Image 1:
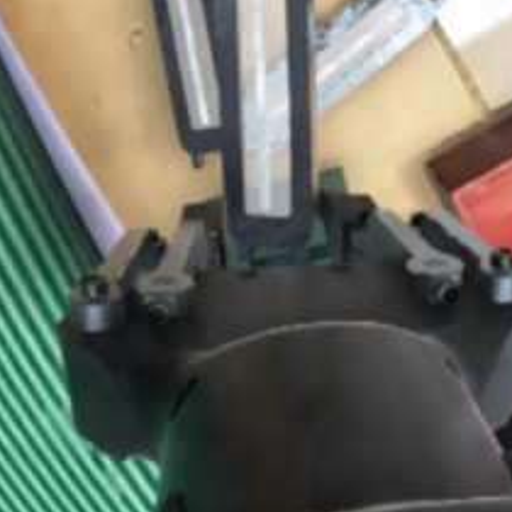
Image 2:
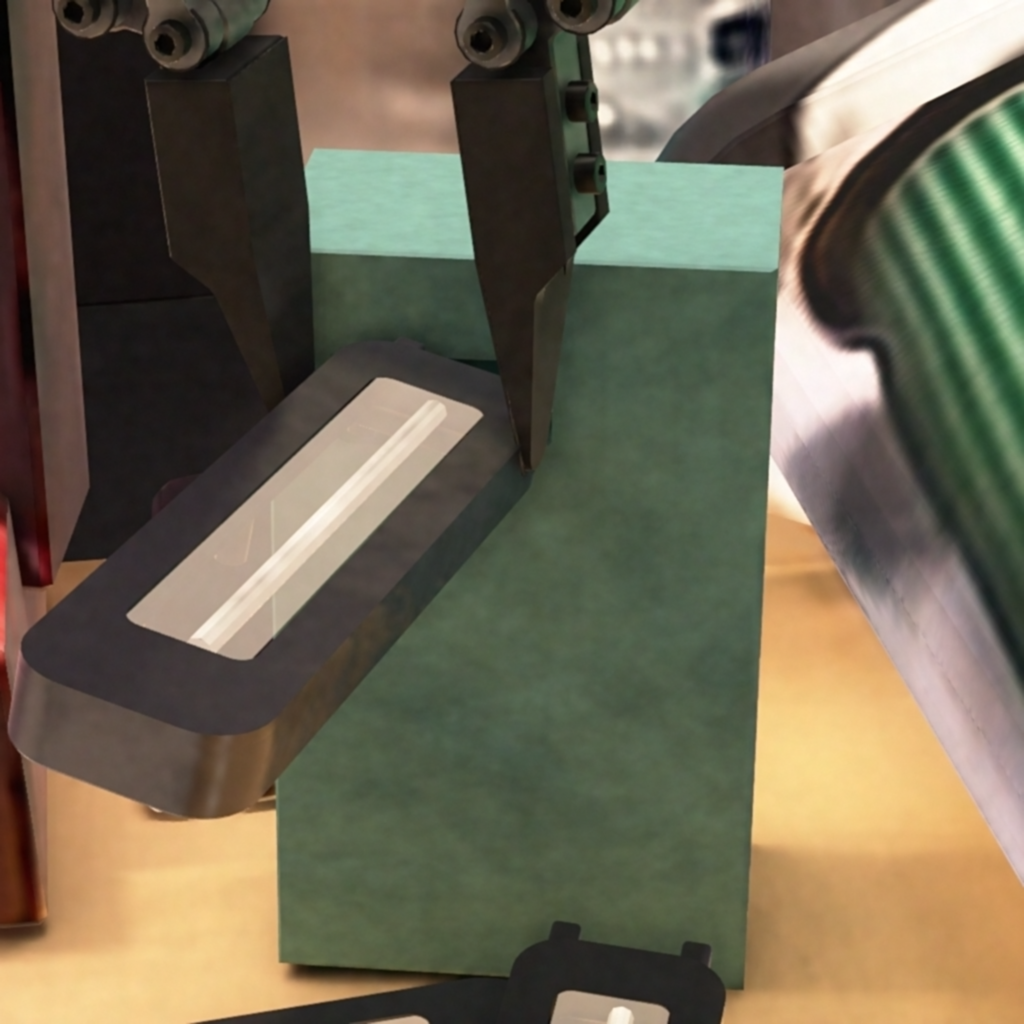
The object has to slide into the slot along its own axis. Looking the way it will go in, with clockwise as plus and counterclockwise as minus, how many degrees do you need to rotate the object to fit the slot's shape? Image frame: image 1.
-11°

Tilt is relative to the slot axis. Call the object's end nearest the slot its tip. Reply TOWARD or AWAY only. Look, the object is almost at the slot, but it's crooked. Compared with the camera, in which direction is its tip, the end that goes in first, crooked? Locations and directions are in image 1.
AWAY

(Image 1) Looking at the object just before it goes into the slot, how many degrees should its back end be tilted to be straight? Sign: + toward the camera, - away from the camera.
-2°

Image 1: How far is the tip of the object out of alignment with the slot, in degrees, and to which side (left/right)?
14 degrees, left

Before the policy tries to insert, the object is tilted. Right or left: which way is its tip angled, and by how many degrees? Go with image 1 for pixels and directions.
Left, 14 degrees

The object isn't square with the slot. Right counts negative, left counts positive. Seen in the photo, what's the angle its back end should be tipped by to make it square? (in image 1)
14°

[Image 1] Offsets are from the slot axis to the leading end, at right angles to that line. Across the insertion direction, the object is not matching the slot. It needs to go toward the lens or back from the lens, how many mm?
Back from the lens, 3.7 mm.

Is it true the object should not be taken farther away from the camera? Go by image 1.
No

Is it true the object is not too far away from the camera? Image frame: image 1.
Yes

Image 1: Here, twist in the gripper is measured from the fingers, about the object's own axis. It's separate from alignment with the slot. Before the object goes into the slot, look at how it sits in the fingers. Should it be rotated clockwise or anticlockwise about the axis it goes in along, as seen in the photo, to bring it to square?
It should be rotated anticlockwise.

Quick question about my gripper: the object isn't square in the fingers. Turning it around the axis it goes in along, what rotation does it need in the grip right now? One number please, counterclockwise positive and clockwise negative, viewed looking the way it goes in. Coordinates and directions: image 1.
18°

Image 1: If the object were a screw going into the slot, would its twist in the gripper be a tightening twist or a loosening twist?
It would be a tightening twist of 18 degrees.

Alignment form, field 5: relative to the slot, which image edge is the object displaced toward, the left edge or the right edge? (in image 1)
Left edge
